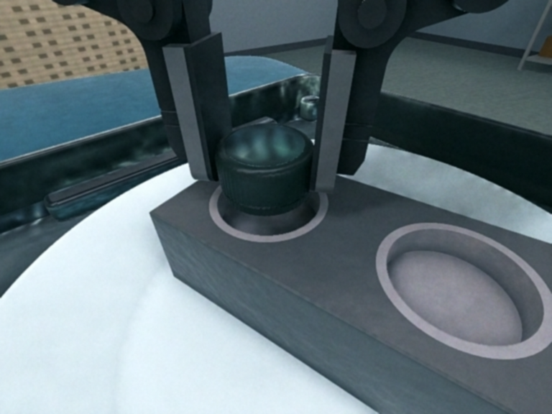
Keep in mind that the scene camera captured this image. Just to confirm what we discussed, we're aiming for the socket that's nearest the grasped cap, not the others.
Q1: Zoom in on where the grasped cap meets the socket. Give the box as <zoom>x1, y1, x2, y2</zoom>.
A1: <zoom>180, 90, 380, 290</zoom>
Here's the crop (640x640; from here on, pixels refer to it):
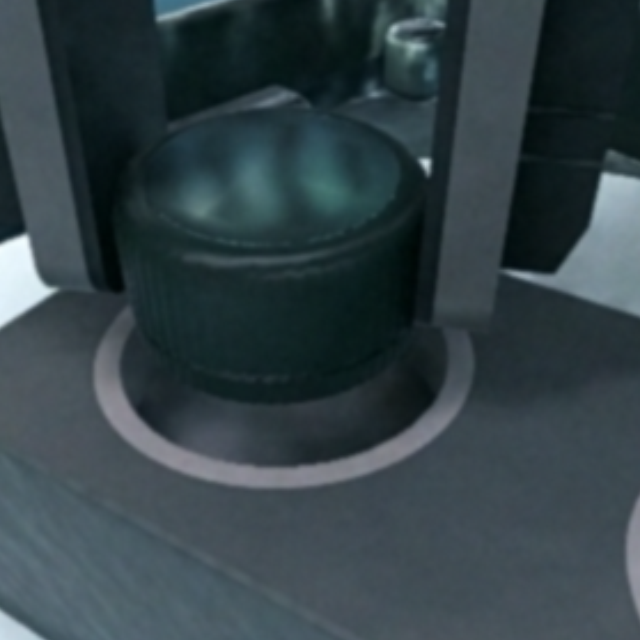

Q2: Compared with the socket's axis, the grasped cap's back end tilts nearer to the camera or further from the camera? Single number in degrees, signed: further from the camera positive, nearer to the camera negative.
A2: -3

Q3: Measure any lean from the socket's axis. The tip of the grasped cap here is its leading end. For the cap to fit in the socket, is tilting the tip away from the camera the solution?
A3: No

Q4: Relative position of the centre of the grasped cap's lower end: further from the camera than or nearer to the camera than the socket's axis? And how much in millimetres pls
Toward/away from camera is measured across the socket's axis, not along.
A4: 0 mm

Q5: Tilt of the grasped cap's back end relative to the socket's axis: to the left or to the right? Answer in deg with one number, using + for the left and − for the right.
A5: 0

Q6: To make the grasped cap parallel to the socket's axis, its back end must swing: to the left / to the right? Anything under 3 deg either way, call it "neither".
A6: neither
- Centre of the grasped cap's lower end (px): (277, 308)
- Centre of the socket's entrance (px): (284, 350)
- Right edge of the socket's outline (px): (446, 342)
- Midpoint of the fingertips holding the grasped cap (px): (280, 203)
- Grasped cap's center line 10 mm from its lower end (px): (274, 225)
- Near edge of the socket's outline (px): (290, 466)
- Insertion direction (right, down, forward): [0.02, 0.77, 0.64]
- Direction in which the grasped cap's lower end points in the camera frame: [0.01, 0.74, 0.68]
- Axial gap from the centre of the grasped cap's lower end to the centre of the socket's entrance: 5 mm
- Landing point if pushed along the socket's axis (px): (280, 350)
